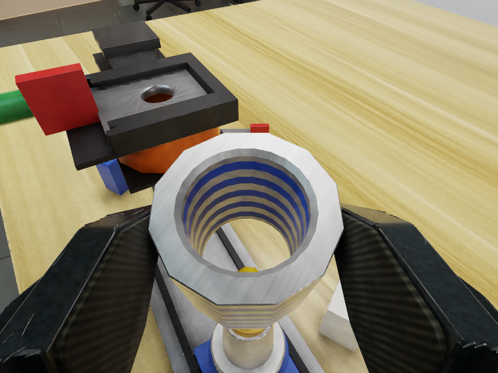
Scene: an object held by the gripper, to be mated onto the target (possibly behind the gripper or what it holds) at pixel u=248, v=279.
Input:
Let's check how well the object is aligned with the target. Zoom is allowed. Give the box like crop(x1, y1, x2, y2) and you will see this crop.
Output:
crop(100, 160, 310, 370)
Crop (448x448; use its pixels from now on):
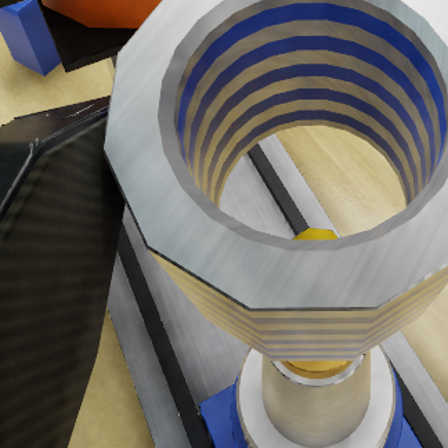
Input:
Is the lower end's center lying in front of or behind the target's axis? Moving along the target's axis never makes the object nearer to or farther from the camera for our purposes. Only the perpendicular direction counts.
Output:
In front
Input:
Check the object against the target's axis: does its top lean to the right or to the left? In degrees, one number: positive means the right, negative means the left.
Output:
0
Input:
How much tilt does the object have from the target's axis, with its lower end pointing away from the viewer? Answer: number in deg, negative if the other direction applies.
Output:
13
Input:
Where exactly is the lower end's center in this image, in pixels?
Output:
(312, 213)
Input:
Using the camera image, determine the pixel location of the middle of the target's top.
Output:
(317, 254)
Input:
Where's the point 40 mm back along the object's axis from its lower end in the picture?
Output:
(312, 112)
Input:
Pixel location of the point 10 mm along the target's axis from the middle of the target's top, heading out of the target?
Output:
(317, 228)
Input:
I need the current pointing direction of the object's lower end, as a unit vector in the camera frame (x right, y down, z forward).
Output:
[-0.01, 0.51, 0.86]
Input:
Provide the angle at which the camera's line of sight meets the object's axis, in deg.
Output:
17°
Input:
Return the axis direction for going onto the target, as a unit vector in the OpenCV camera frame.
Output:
[-0.01, 0.69, 0.72]
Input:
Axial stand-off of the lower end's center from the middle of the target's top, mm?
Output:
18.4 mm
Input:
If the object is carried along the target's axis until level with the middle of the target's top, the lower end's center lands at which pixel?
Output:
(312, 263)
